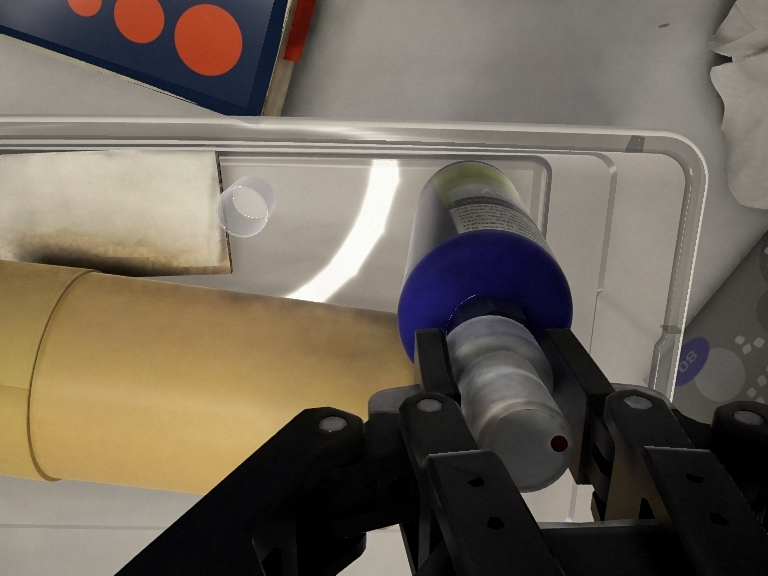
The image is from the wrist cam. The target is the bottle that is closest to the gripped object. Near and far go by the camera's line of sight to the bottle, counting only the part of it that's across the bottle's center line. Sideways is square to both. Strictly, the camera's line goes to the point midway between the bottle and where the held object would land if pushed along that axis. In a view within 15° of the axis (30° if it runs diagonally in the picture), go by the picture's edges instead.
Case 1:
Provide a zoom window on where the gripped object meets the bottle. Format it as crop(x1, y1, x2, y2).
crop(350, 240, 640, 530)
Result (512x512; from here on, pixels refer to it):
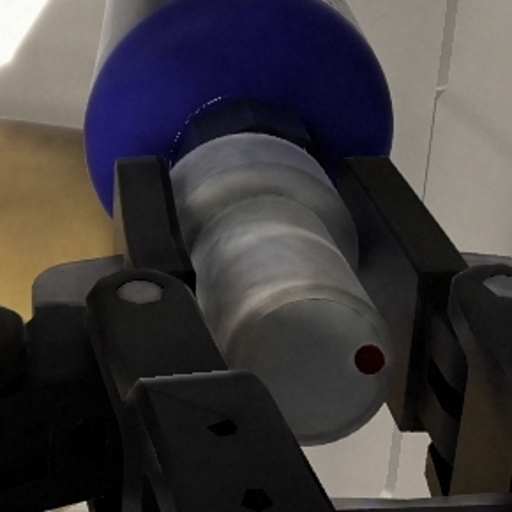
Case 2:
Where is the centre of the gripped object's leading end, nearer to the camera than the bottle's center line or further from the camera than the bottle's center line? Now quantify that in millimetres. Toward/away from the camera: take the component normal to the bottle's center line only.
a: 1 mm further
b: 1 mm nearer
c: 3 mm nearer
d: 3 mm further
d
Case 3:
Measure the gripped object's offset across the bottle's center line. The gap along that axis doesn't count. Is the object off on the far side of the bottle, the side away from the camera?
Yes
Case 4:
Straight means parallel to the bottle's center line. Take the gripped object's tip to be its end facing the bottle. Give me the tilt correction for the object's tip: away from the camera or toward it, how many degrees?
Toward the camera, 6°
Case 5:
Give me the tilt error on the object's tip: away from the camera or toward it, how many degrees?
Away from the camera, 6°
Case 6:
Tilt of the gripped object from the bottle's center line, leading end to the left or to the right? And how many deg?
left, 4°
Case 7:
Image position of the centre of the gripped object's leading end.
(244, 224)
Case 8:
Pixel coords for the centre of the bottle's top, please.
(257, 195)
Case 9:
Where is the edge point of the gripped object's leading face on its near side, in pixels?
(212, 138)
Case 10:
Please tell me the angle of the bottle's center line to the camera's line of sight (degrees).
26°
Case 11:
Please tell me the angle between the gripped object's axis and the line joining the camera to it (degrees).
22°
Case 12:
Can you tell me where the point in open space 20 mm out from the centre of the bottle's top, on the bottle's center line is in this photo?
(281, 258)
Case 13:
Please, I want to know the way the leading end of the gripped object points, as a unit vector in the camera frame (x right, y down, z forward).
[-0.03, -0.21, 0.98]
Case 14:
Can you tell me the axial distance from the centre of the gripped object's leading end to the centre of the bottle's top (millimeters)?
2 mm
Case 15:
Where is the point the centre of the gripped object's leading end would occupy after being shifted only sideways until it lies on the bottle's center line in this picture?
(259, 201)
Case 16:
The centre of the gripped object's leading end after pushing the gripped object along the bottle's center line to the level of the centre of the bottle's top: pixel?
(242, 217)
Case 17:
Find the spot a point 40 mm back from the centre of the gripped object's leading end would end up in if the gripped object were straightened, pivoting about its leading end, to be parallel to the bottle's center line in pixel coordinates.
(296, 376)
